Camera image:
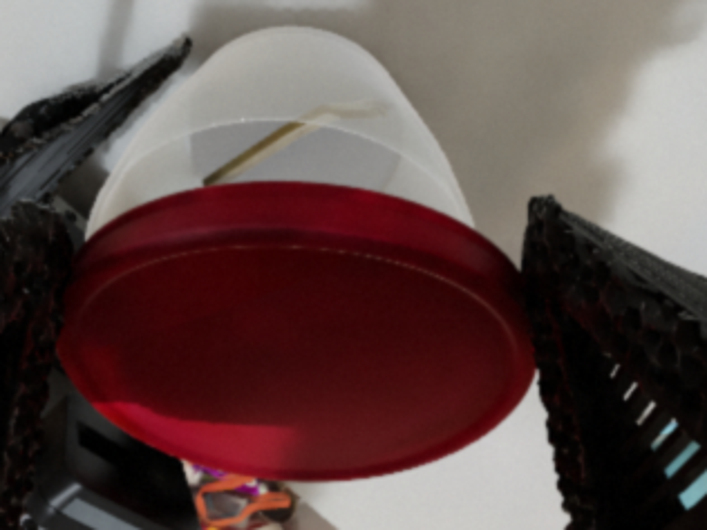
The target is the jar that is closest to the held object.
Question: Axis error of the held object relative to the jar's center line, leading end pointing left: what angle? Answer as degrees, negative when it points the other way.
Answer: -1.2
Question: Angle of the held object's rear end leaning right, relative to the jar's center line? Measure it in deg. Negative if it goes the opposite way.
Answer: -1.2
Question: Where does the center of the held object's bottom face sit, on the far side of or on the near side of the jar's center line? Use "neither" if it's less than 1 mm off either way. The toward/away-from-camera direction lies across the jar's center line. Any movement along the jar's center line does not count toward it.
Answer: Far side
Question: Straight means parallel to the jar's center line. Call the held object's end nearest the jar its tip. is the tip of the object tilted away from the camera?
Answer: no
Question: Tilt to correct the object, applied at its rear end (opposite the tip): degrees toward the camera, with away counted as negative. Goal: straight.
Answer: 7.7°
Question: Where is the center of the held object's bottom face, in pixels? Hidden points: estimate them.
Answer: [294, 358]
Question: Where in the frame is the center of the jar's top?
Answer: [279, 296]
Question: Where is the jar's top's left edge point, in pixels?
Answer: [83, 273]
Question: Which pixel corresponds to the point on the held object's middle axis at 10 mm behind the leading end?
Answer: [292, 397]
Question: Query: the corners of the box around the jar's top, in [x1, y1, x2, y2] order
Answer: [83, 117, 481, 412]
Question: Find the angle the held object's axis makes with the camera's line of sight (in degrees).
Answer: 56.2
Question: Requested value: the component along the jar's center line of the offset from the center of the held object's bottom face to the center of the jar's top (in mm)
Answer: 15
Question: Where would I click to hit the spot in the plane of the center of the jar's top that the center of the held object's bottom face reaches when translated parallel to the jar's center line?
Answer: [296, 310]
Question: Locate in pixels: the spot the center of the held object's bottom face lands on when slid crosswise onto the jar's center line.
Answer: [275, 344]
